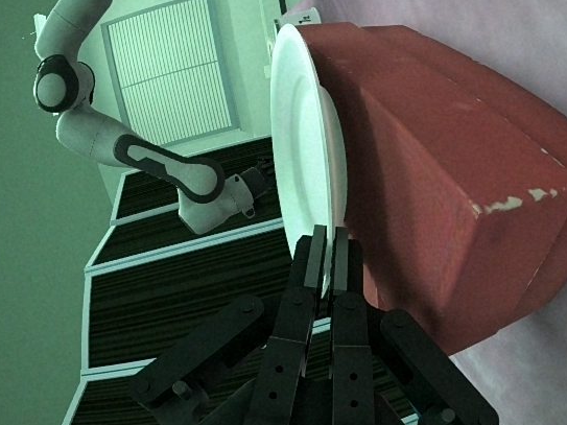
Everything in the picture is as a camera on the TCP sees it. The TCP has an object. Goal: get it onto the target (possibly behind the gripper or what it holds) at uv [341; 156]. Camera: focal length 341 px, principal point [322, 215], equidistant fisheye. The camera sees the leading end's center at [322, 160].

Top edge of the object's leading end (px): [314, 86]
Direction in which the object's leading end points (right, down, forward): [0.96, -0.14, 0.23]
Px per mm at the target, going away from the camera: 0.4
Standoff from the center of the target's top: 9.3 mm
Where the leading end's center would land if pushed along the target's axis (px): [335, 157]
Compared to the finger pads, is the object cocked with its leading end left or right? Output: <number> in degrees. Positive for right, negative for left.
70
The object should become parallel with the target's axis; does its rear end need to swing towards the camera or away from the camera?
Away
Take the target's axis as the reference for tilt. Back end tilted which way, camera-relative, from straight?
Toward the camera.
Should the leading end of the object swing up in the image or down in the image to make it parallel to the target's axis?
Up
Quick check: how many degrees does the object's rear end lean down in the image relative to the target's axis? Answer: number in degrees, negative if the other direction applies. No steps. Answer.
-7
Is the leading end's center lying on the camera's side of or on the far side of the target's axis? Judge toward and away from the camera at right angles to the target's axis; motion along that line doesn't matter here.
Far side
